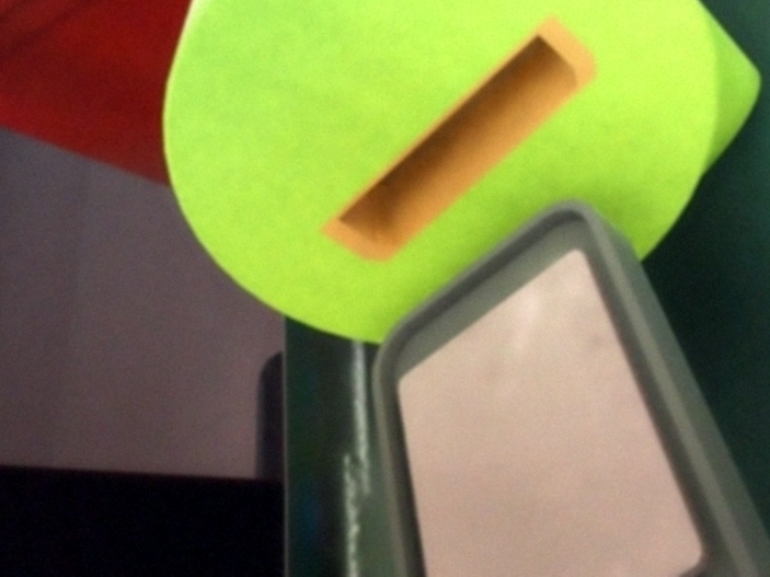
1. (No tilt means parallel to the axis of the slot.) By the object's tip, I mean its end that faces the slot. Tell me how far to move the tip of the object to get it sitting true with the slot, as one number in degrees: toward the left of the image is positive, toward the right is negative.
-2°
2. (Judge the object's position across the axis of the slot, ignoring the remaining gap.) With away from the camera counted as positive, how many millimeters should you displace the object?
-15.2 mm
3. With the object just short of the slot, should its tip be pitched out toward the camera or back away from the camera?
Back away from the camera
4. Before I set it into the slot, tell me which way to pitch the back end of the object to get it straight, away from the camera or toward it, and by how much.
Toward the camera by 7°
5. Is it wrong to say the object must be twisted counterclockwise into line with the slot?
No
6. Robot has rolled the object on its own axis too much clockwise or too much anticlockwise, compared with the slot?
clockwise
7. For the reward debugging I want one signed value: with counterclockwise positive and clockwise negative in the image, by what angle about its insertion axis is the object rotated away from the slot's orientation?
-2°
